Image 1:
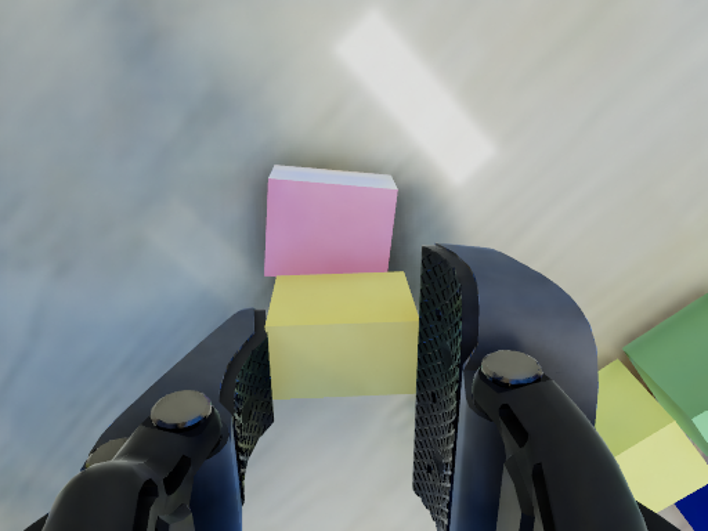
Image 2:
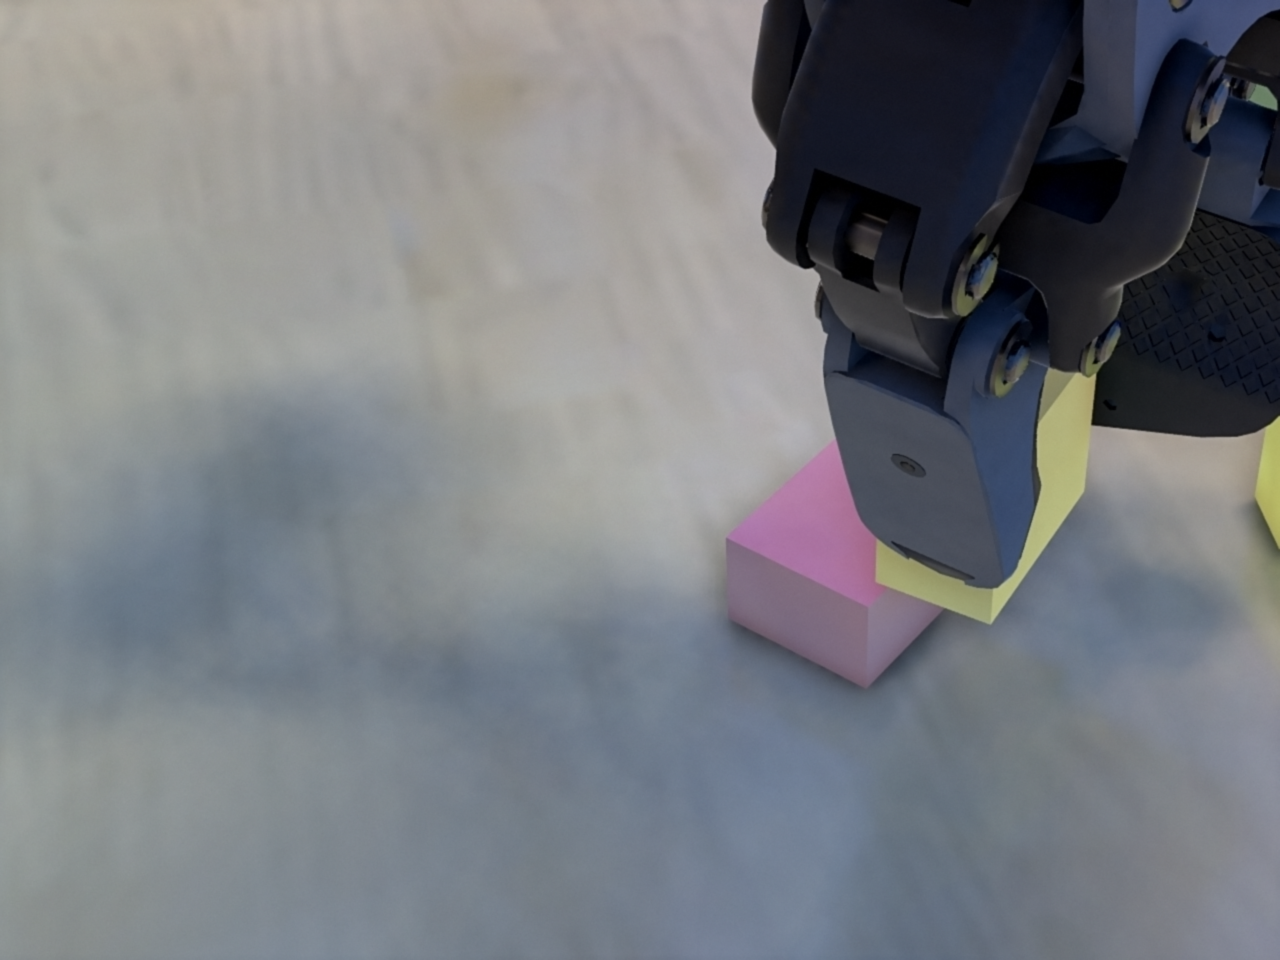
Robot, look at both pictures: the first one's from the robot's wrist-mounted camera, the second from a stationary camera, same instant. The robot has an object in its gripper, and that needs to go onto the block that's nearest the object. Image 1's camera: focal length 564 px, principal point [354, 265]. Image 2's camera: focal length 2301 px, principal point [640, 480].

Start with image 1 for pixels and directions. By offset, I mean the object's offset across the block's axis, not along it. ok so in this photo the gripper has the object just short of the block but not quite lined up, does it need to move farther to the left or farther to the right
farther to the left

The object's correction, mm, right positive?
-3 mm

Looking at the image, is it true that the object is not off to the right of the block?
No

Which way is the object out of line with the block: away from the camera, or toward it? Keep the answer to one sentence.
It is out of line away from the camera.

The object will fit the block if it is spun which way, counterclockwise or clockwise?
clockwise

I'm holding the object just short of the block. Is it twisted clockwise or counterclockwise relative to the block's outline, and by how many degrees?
Counterclockwise, 7 degrees.
